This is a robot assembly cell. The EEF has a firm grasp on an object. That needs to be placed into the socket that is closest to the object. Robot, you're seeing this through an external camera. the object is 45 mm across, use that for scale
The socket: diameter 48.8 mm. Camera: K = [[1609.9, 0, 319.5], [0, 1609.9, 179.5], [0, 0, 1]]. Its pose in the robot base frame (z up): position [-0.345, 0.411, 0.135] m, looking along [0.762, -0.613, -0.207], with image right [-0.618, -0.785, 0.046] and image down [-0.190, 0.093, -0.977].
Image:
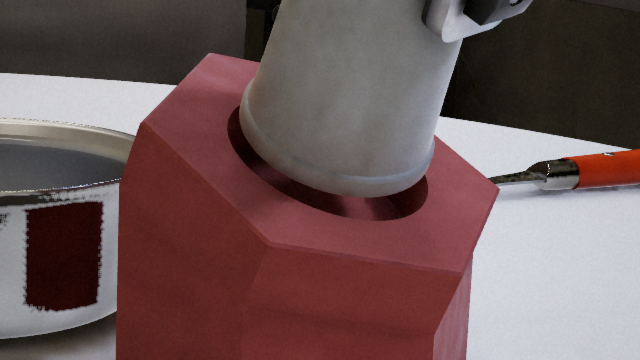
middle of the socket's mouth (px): [328, 155]
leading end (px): [333, 137]
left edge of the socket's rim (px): [230, 115]
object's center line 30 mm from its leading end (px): [369, 28]
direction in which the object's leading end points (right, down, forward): [-0.25, 0.78, 0.58]
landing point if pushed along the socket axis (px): [327, 153]

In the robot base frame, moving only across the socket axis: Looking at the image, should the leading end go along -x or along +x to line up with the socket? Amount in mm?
-x, 1.0 mm

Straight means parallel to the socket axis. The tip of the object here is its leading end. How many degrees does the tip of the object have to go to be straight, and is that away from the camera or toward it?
6.2°, toward the camera

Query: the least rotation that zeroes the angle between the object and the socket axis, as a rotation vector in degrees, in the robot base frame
[6, 2, 3]

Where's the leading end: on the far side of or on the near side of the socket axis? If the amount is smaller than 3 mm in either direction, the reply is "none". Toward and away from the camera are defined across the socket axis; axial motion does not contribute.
none

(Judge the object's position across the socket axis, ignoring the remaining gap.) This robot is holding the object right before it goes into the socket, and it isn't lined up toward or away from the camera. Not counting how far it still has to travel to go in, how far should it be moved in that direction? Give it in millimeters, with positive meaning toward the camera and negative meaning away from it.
+1.0 mm

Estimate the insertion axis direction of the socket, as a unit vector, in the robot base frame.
[0.43, 0.04, -0.90]

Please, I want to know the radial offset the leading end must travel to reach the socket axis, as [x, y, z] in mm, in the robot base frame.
[-1.0, 0.4, -0.4]

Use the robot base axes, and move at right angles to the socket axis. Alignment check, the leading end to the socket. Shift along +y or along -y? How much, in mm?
+y, 0.4 mm

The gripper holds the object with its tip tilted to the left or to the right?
The tip is tilted to the right.

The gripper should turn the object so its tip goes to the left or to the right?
So the tip goes to the left.
